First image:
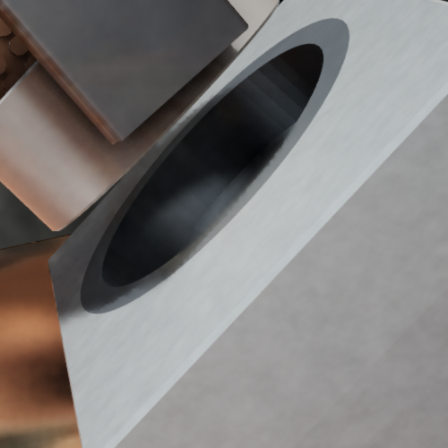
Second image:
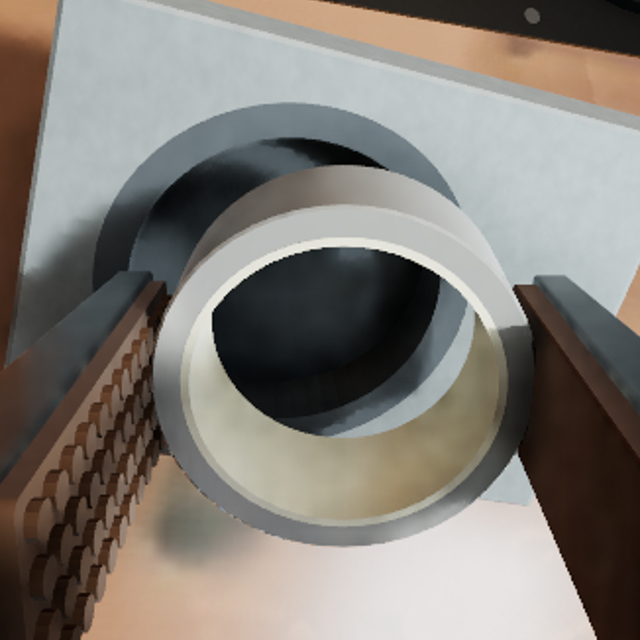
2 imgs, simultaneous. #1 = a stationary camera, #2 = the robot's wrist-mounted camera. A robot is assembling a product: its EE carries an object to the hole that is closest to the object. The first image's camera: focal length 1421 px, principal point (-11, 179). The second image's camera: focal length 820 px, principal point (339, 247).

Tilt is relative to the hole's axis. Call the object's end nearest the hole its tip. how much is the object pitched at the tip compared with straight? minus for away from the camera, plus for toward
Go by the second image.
-5°

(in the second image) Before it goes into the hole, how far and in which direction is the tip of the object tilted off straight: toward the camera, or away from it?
5° away from the camera

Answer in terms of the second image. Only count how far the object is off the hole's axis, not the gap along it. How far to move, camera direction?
2 mm toward the camera.

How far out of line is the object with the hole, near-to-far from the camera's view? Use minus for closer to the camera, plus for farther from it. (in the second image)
+2 mm

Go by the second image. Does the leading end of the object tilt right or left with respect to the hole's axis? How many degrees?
right, 6 degrees

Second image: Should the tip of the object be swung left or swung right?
It should be swung left.

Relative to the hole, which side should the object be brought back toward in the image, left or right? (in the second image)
Left

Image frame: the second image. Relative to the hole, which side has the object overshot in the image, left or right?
Right
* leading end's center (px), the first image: (165, 116)
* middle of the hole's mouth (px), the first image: (208, 163)
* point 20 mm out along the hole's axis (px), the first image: (108, 76)
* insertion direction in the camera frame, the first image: [0.76, 0.64, 0.14]
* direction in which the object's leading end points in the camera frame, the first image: [0.72, 0.69, 0.01]
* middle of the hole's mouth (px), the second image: (288, 288)
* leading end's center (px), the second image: (342, 324)
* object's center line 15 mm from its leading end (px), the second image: (343, 377)
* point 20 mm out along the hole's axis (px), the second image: (299, 359)
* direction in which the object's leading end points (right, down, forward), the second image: [0.00, -0.34, 0.94]
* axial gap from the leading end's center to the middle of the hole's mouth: 11 mm
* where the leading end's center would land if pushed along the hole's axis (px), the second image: (333, 289)
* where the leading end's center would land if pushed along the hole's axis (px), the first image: (222, 166)

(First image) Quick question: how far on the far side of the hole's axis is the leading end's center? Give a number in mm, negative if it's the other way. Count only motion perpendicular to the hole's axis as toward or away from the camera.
-7

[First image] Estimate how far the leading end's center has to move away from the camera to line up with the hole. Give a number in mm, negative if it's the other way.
7
